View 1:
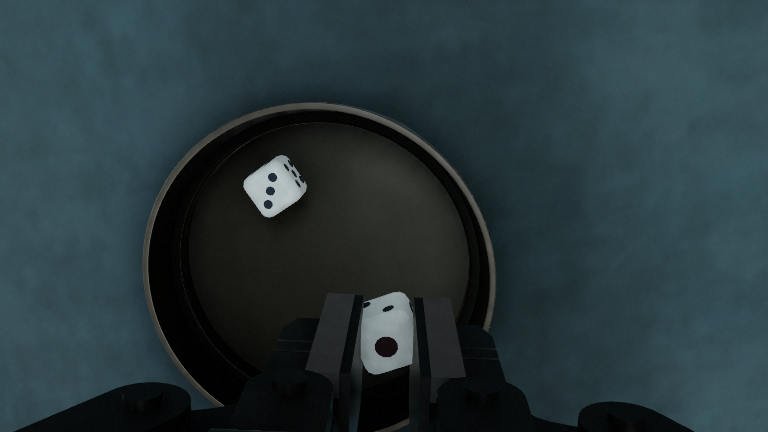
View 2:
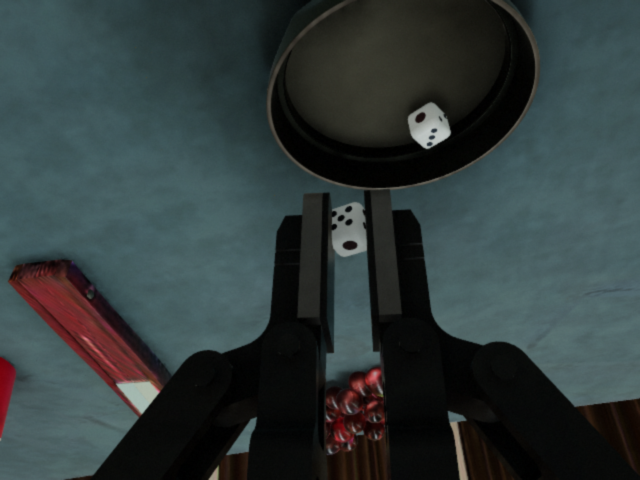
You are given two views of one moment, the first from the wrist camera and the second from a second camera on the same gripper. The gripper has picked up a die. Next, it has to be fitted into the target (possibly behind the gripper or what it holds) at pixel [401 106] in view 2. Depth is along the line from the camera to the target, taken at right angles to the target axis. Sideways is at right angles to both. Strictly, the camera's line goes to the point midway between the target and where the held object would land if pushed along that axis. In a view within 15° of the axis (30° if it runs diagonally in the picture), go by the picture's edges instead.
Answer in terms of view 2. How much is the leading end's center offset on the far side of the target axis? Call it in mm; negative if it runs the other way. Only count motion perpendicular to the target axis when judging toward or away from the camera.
+4
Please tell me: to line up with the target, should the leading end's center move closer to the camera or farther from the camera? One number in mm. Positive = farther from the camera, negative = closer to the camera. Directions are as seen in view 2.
-4
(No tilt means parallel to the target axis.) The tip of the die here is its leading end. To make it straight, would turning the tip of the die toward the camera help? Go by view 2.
Yes
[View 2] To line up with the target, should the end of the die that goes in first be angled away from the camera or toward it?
toward
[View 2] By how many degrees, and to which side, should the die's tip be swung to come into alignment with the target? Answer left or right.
4 degrees, left
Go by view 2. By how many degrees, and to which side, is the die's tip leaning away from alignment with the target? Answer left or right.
4 degrees, right
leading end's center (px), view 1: [387, 318]
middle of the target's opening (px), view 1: [315, 281]
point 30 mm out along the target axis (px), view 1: [289, 330]
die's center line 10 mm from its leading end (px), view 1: [386, 344]
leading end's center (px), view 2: [349, 214]
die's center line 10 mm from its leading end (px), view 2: [349, 242]
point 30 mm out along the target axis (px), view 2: [416, 182]
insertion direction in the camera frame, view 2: [-0.07, -0.84, 0.55]
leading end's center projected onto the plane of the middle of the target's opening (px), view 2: [339, 126]
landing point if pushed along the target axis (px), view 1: [401, 264]
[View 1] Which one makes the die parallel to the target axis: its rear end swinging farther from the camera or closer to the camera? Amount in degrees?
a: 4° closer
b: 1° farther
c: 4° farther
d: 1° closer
a
